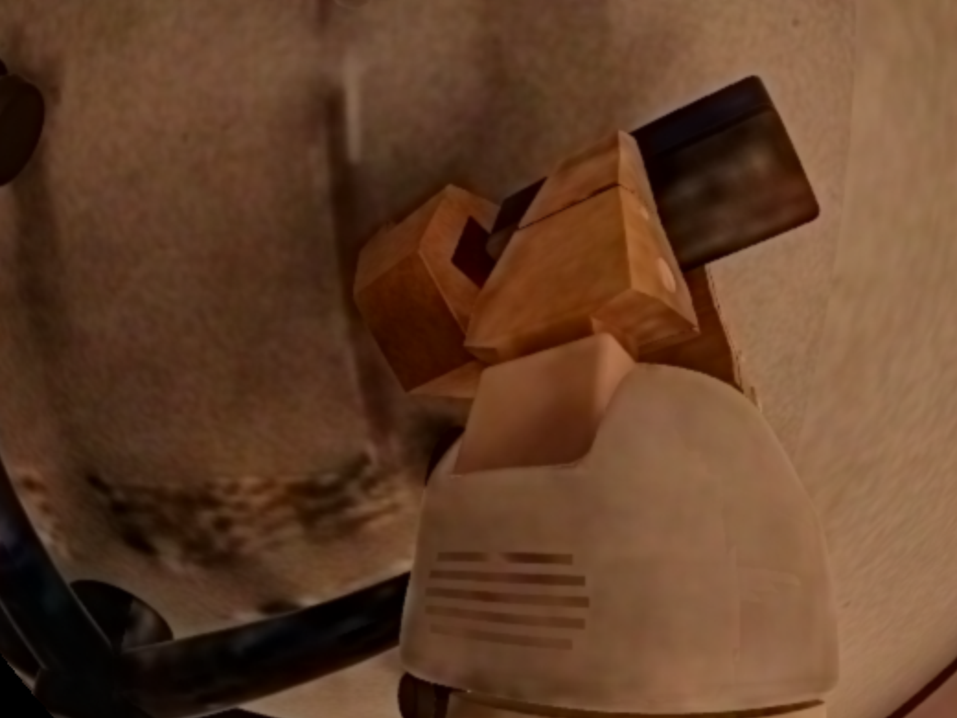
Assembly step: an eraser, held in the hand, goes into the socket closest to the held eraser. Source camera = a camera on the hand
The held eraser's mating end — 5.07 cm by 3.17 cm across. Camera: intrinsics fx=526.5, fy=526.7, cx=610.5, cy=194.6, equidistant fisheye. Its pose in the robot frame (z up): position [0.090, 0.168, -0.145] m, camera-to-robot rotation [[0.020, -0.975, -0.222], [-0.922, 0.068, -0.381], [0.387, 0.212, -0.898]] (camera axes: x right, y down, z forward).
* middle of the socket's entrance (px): [501, 275]
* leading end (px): [525, 263]
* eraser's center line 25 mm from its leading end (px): [572, 242]
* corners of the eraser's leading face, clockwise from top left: [500, 202], [561, 274], [551, 323], [482, 249]
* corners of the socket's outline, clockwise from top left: [469, 214], [545, 286], [536, 336], [450, 261]
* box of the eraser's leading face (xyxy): [482, 202, 561, 323]
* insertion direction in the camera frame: [-0.80, 0.49, 0.34]
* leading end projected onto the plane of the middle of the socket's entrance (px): [506, 274]
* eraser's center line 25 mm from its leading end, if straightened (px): [569, 236]
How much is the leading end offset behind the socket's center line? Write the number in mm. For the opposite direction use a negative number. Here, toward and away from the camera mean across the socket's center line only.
3.5
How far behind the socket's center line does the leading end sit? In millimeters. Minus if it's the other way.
3.5
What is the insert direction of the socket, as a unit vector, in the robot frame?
[-0.57, 0.64, -0.51]
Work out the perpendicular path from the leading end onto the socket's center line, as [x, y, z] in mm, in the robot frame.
[0.7, 2.5, 2.4]
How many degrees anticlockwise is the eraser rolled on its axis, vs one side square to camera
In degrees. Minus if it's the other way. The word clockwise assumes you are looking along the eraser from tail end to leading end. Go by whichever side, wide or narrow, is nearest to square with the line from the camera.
32
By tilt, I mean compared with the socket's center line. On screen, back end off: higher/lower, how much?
Lower, 6°
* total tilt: 6 degrees
